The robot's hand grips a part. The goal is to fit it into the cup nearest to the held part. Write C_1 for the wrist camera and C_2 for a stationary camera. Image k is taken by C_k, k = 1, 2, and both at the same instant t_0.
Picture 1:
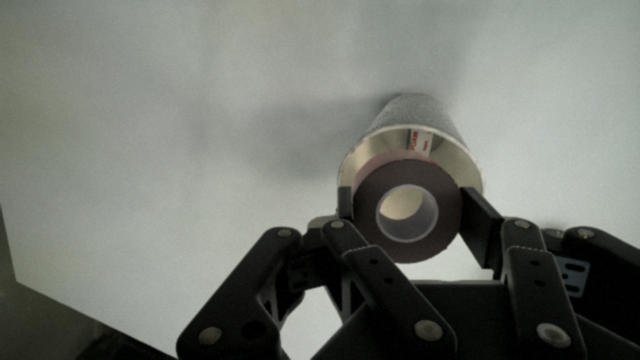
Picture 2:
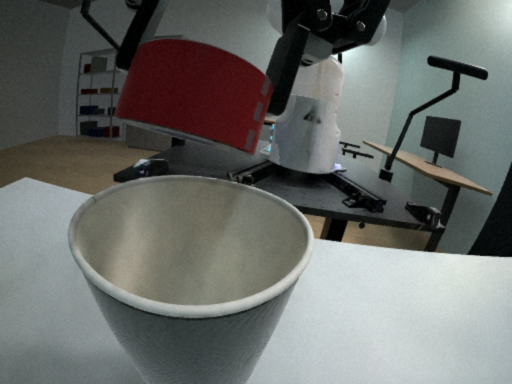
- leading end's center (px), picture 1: (398, 197)
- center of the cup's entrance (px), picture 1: (407, 192)
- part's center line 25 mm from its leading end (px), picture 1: (407, 214)
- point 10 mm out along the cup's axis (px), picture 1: (406, 200)
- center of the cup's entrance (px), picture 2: (191, 215)
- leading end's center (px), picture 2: (183, 137)
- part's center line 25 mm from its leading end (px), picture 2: (204, 73)
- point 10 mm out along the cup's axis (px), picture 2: (192, 189)
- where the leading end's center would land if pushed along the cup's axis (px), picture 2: (180, 203)
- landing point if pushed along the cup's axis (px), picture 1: (401, 176)
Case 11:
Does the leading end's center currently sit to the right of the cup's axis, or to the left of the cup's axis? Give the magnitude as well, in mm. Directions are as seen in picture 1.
left, 4.4 mm
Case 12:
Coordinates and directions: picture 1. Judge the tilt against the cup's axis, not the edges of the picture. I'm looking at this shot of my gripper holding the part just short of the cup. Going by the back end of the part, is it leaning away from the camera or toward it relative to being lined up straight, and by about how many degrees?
Toward the camera, 12°
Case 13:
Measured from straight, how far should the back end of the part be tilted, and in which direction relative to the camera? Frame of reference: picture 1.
12°, away from the camera
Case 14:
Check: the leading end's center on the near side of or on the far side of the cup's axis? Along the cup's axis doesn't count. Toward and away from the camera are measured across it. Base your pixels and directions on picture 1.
near side
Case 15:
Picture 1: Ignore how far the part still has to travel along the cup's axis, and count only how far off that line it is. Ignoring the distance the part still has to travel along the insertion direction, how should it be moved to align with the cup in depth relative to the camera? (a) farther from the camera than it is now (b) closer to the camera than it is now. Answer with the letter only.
a
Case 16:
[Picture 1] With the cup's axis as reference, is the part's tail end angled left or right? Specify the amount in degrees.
right, 11°
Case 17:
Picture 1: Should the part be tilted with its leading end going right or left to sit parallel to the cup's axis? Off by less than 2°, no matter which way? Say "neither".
right
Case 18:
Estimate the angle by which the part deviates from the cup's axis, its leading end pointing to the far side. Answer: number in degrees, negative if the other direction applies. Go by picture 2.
-12
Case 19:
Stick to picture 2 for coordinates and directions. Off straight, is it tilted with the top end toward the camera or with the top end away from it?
Top away
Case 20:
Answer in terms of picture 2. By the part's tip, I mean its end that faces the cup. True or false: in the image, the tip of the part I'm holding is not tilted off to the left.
False
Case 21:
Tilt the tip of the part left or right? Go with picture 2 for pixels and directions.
Right
